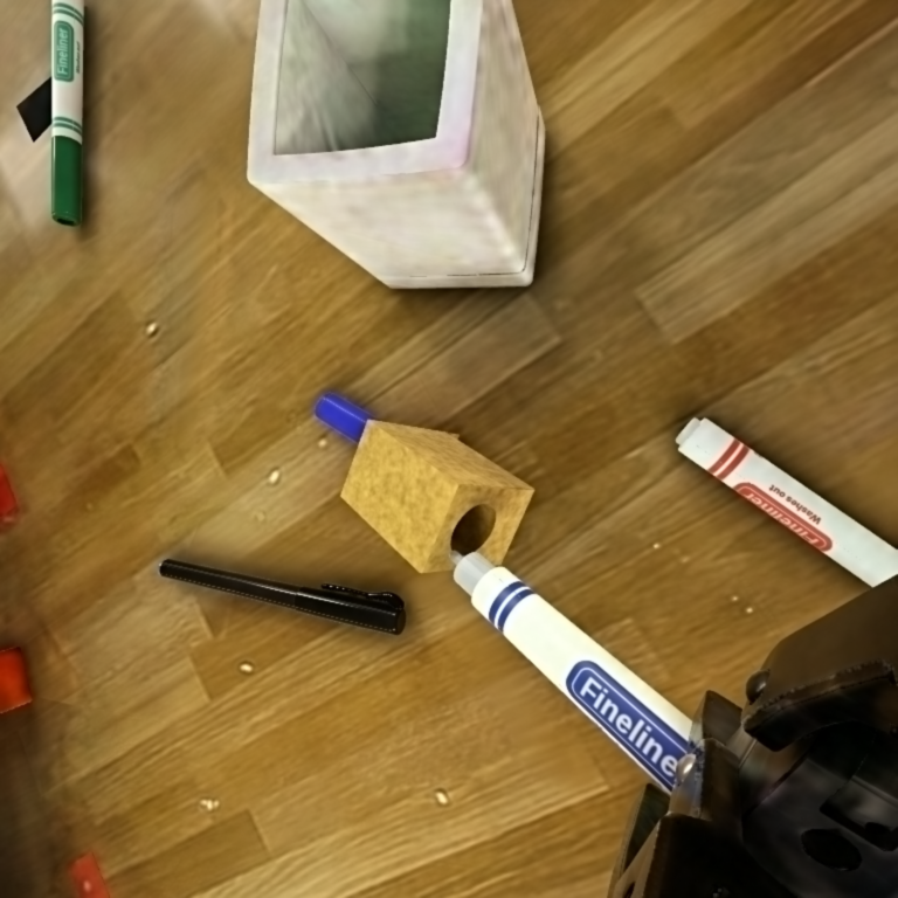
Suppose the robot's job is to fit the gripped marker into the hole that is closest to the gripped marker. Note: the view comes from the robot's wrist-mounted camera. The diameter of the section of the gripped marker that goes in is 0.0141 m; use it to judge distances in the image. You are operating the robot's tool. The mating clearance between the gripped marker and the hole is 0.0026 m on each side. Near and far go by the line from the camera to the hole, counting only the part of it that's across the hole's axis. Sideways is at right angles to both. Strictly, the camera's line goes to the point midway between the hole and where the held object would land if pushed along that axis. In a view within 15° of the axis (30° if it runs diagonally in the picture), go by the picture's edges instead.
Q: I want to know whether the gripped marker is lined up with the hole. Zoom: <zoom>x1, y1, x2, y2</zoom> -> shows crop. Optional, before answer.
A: <zoom>370, 440, 600, 670</zoom>
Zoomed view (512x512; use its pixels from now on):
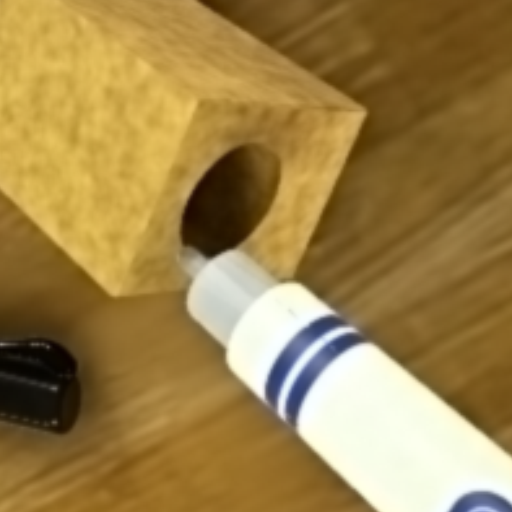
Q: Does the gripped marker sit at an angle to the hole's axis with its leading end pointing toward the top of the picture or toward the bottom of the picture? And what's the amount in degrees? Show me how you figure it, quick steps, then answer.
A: Leading end at [181, 251]
50 mm back along its center line: [462, 502]
If it were straight, that would be at [467, 498]
The difference has a component of 5.5 px toward the bottom of the picture
At about 9.14 px/mm, that's 5.5 / 9.14 = 0.6 mm
Its back end leans asin(0.6 / 50) = 1° that way, so its leading end points toward the top of the picture
So: up, 1 degree
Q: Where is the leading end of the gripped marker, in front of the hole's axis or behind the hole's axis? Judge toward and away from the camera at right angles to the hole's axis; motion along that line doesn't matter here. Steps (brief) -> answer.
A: Leading end at [181, 251], hole at [232, 201]
Gap along the axis ≈ 1.5 mm
Pushed straight in, it lands at [174, 245]
Its miss has a component of 17.2 px toward the viewer
Scale that way ≈ 3.96 px/mm
Offset = 17.2 / 3.96 = 4.3 mm
So: in front
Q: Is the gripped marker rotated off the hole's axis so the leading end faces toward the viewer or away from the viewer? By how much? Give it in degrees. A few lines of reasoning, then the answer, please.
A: If it were straight, the gripped marker would be seen about 56° from end-on
It's seen about 56° from end-on
Its back end leans 56 - 56 = 0°
So: 0 degrees
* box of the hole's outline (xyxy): [180, 142, 281, 259]
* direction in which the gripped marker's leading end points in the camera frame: [-0.62, -0.42, 0.66]
